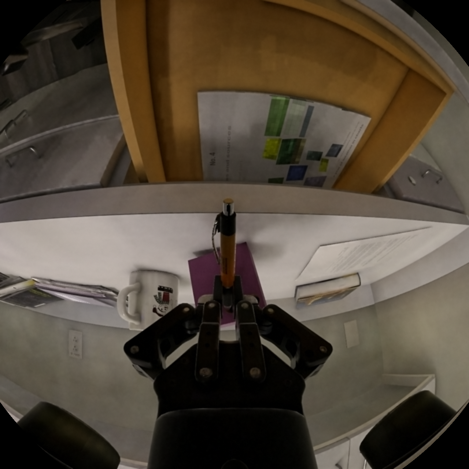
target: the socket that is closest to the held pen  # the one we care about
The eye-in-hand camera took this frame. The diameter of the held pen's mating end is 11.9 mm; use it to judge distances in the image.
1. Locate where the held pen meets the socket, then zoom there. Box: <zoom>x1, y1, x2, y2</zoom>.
<zoom>170, 260, 270, 360</zoom>
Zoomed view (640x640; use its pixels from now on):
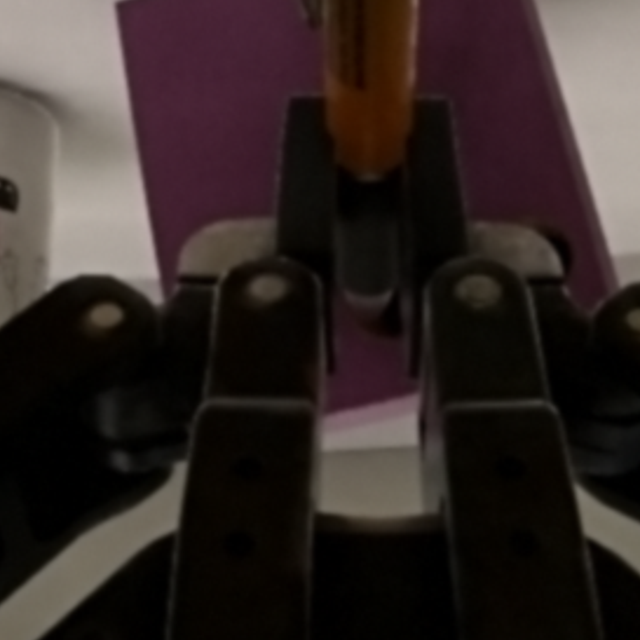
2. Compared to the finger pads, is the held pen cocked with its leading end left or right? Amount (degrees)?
1° right
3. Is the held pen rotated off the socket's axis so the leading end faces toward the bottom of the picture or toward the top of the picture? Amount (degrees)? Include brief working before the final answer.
Leading end at [368, 312]
50 mm back along its center line: [368, 155]
If it were straight, that would be at [272, 279]
The difference has a component of 150.9 px toward the top of the picture
At about 7.02 px/mm, that's 150.9 / 7.02 = 21.5 mm
Its rear end leans asin(21.5 / 50) = 25° that way, so its leading end points toward the bottom of the picture
Answer: 25° down
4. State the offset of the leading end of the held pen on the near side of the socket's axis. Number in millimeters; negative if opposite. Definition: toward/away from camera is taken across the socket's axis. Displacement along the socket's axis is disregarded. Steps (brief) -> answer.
Leading end at [368, 312], socket at [387, 298]
Gap along the axis ≈ 4.1 mm
Pushed straight in, it lands at [374, 314]
Its miss has a component of 6.4 px to the far side
Scale that way ≈ 5.43 px/mm
Offset = 6.4 / 5.43 = 1.2 mm
Answer: -1.2
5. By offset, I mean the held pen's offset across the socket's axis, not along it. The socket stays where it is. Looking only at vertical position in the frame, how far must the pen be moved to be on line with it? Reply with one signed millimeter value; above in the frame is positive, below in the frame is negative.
+3.5 mm
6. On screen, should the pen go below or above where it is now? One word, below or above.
above
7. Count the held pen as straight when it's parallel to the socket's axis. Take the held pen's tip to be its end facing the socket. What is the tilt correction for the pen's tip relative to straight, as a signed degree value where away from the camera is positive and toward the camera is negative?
-6°
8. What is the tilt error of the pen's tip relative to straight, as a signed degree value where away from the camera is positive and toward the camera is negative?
+6°
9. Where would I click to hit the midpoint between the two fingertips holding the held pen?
[367, 147]
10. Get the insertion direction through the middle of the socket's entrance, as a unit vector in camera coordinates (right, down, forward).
[0.23, 0.44, 0.87]
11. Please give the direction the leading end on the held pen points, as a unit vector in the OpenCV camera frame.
[-0.03, 0.75, 0.66]
